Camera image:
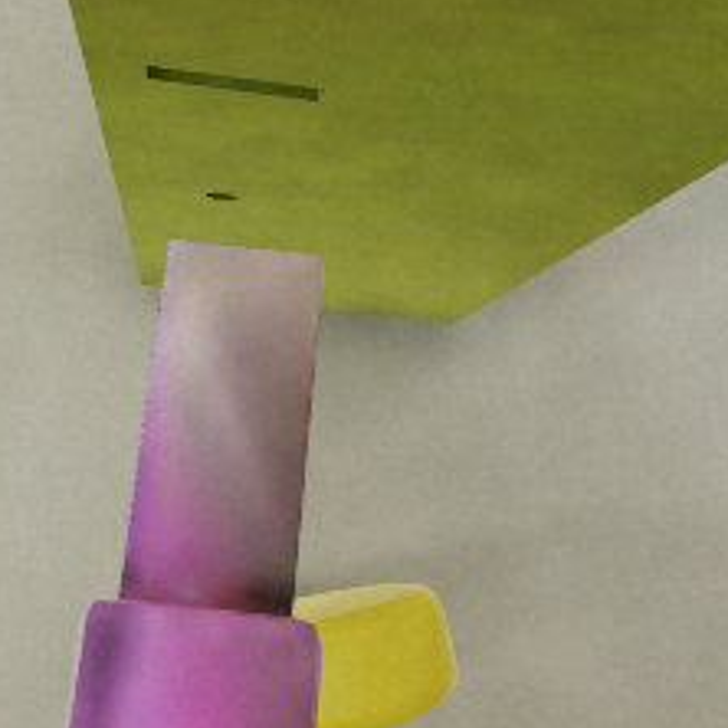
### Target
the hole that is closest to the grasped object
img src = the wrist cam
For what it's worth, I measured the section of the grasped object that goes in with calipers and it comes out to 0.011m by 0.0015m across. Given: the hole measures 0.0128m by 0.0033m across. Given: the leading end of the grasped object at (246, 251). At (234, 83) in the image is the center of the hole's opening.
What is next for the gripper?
Swing the grasped object's rear end 21° away from the viewer, pivoting on its leading end. Roll it 2° clockwise, as seen from its rear end. Move the grasped object 2.3 mm to the left and 2.9 mm away from the viewer. Then push it straight in.
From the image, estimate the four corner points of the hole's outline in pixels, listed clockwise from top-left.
(145, 65), (323, 89), (319, 101), (146, 78)
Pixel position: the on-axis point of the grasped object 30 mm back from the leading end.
(198, 670)
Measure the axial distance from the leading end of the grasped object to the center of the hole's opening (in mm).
12.5 mm
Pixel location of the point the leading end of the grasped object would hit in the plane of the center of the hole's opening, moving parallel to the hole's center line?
(267, 76)
